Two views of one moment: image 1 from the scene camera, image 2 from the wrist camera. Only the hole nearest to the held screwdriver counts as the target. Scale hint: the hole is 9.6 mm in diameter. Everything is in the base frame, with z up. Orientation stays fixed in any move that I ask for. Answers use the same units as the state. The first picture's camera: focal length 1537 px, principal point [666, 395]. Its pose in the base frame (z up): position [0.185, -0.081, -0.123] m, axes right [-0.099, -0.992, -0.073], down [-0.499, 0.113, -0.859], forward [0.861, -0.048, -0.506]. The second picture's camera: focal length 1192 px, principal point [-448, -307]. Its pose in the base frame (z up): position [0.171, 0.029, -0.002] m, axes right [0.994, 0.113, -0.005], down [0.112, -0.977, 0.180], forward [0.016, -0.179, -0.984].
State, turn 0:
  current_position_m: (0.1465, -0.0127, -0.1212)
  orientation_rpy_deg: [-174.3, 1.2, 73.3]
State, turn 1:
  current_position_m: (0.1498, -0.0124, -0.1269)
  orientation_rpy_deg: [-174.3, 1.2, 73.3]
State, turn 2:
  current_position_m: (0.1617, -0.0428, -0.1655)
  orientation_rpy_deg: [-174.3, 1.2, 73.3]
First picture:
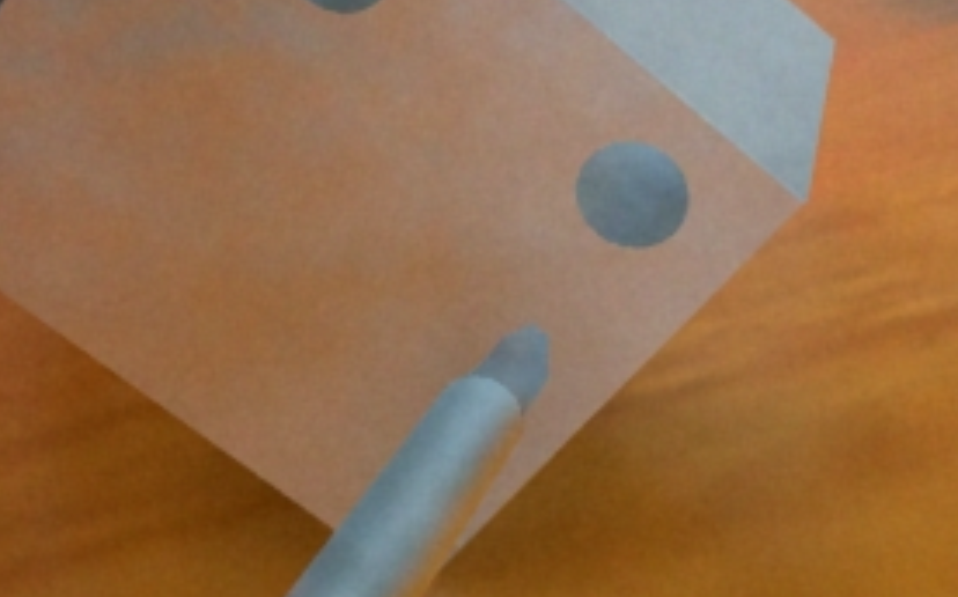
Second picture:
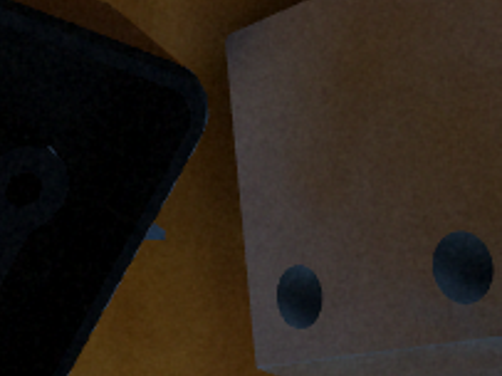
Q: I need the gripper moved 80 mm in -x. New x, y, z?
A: (0.0817, -0.0428, -0.1655)

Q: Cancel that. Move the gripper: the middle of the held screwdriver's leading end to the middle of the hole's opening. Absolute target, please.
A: (0.1860, -0.0513, -0.1663)
